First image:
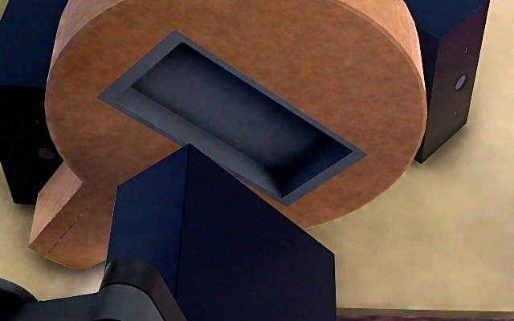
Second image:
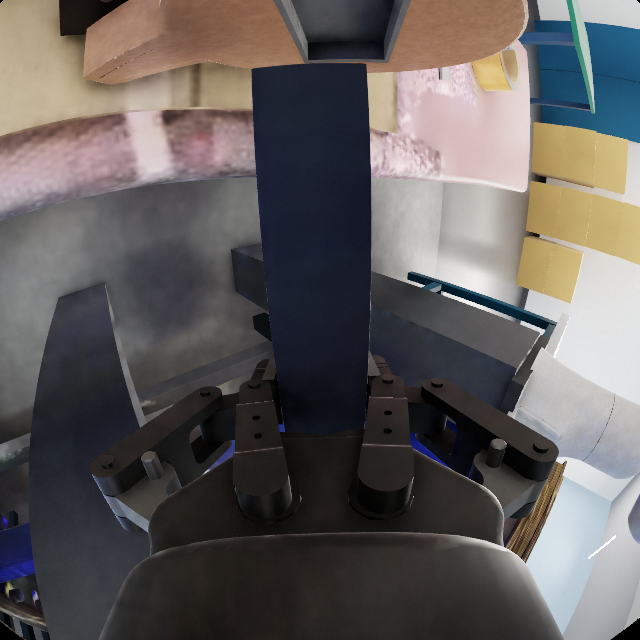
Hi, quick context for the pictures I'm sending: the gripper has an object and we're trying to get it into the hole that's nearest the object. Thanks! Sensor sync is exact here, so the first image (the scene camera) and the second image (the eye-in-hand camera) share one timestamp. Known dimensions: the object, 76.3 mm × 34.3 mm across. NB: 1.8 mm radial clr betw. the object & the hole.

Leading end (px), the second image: [309, 95]
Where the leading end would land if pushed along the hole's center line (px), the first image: [231, 160]
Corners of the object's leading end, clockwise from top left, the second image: [250, 67], [366, 62], [343, 113], [277, 116]
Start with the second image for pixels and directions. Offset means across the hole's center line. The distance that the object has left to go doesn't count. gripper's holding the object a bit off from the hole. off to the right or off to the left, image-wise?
to the left
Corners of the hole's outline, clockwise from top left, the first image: [112, 100], [182, 41], [353, 151], [281, 198]
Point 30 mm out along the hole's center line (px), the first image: [233, 193]
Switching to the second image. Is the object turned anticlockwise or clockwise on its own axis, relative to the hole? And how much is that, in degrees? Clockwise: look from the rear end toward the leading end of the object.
Clockwise, 7°
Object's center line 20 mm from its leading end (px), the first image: [227, 267]
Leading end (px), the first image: [229, 221]
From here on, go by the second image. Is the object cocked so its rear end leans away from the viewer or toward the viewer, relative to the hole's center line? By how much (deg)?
Toward, 2°
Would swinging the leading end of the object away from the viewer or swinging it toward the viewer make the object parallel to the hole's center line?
Toward
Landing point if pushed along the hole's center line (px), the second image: [308, 38]
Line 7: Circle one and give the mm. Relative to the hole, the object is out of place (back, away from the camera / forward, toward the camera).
Back, away from the camera, 12.1 mm
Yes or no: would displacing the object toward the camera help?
Yes
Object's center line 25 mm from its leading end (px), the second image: [312, 151]
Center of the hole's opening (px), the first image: [236, 126]
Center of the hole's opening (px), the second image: [344, 26]
